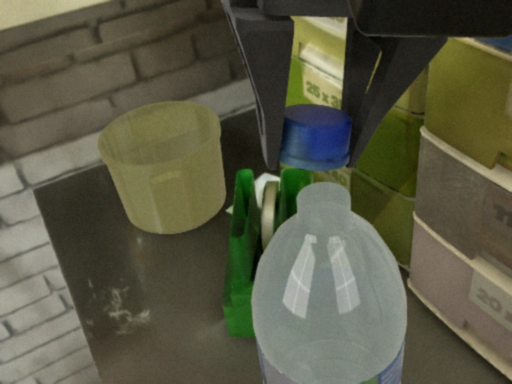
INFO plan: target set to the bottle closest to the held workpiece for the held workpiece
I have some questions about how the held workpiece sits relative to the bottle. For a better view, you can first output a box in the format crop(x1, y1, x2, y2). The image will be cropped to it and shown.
crop(240, 90, 400, 250)
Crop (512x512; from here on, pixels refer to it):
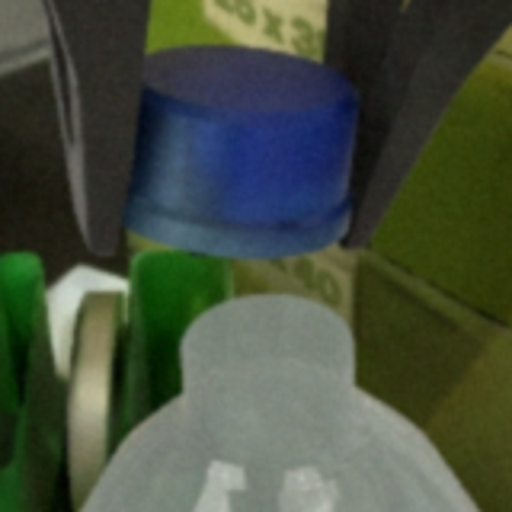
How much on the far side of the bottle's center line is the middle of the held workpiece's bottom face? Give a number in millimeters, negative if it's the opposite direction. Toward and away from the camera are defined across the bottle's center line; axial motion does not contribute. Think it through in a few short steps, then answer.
Bottom at (226, 209), bottle at (266, 345)
Gap along the axis ≈ 22.9 mm
Pushed straight on, it lands at (233, 332)
Its miss has a component of 14.5 px away from the camera
Scale that way ≈ 4.1 px/mm
Offset = 14.5 / 4.1 = 3.5 mm
So: 3.5
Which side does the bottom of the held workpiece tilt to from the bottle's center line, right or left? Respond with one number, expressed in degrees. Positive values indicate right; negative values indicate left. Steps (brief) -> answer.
Bottom at (226, 209)
20 mm back along its center line: (241, 76)
If it were straight, that would be at (219, 89)
The difference has a component of 22.6 px right
At about 7.23 px/mm, that's 22.6 / 7.23 = 3.1 mm
Its top leans asin(3.1 / 20) = 9° that way, so its bottom points left
So: -9
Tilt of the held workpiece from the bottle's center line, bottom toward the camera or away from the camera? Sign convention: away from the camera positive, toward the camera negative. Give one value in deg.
-13
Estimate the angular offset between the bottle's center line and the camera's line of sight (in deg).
51
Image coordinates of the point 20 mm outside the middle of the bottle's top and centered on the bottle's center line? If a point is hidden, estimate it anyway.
(261, 237)
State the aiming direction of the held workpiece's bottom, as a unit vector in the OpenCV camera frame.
[-0.06, 0.90, 0.44]
